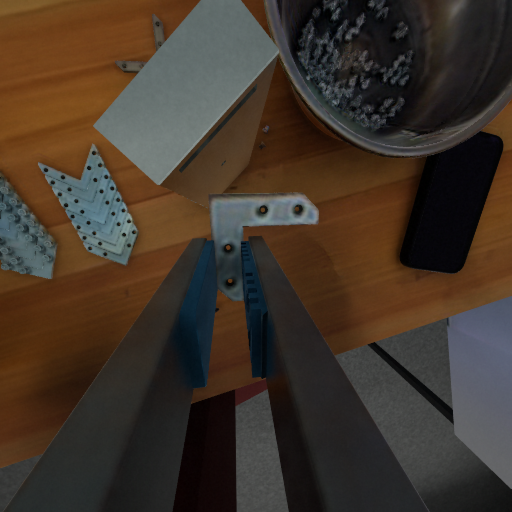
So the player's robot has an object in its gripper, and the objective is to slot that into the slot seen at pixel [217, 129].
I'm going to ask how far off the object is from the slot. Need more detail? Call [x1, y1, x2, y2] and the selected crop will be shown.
[60, 40, 360, 340]
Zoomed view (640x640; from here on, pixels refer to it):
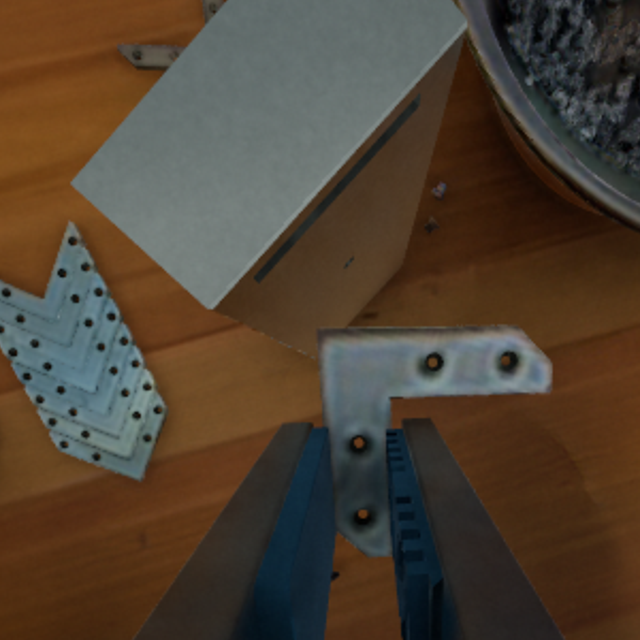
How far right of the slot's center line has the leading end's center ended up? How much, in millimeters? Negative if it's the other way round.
-19.3
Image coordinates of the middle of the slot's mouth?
[336, 191]
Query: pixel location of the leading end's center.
[316, 328]
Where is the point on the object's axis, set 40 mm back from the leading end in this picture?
[467, 470]
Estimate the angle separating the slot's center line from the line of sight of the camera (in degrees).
72 deg
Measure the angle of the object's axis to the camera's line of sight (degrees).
81 deg
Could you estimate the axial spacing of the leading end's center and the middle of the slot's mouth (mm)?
12.0 mm
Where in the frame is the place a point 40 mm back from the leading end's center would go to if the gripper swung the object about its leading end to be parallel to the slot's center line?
[465, 472]
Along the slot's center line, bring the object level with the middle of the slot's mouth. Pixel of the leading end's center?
[265, 279]
